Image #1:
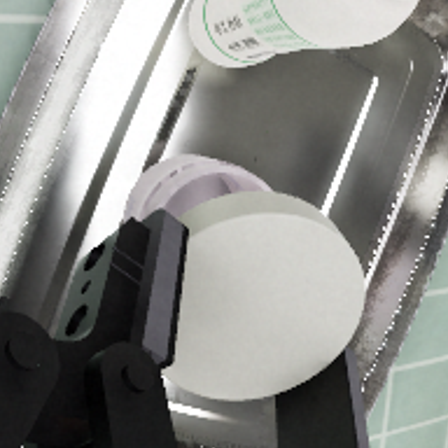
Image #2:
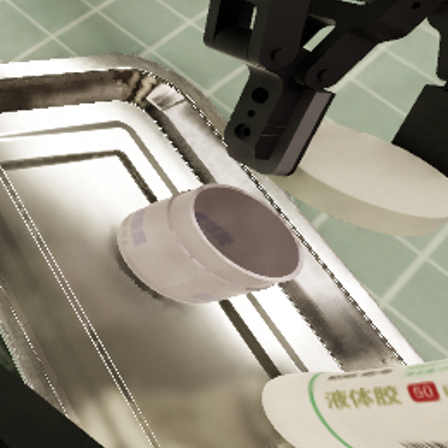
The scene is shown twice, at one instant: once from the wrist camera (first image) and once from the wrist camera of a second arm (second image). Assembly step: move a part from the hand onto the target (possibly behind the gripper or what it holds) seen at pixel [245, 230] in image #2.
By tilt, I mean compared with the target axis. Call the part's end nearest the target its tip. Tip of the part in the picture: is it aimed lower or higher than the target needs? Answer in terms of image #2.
lower

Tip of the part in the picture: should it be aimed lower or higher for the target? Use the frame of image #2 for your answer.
higher

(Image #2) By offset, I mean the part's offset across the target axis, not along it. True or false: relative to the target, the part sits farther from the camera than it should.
True

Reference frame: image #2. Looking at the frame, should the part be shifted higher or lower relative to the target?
Lower

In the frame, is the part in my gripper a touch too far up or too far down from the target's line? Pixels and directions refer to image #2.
up
